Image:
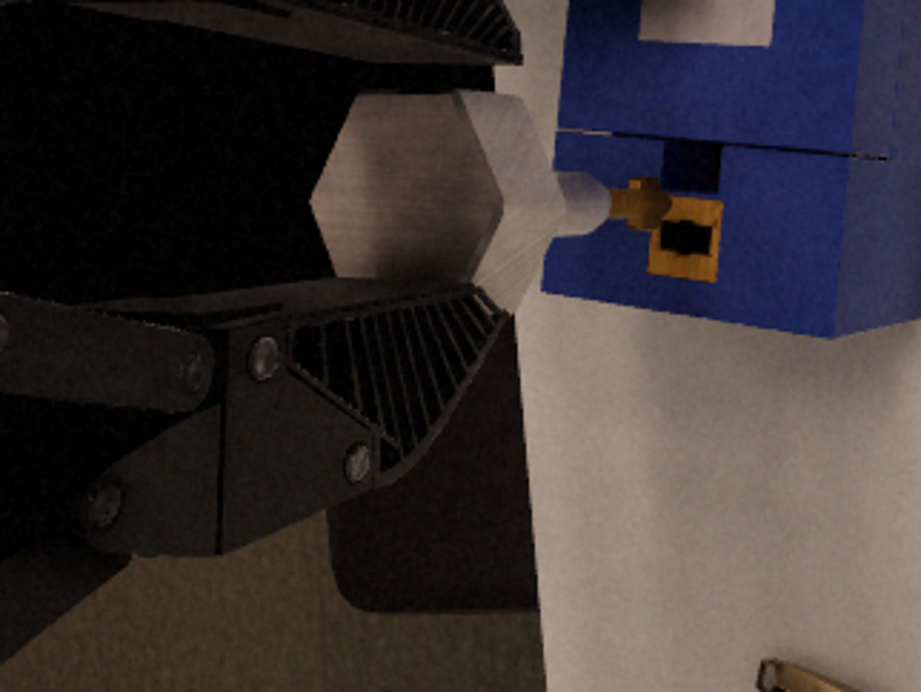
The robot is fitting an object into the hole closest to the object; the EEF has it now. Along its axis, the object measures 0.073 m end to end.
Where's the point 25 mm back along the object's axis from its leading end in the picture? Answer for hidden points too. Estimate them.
(592, 203)
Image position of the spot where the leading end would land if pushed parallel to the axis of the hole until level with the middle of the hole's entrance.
(690, 203)
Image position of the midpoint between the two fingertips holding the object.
(453, 203)
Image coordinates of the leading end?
(666, 203)
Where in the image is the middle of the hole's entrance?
(684, 237)
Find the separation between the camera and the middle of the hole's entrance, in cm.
25.8 cm
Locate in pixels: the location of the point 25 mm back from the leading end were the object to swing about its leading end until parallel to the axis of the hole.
(594, 202)
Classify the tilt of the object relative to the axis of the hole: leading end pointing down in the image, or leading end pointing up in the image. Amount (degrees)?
0.6° up
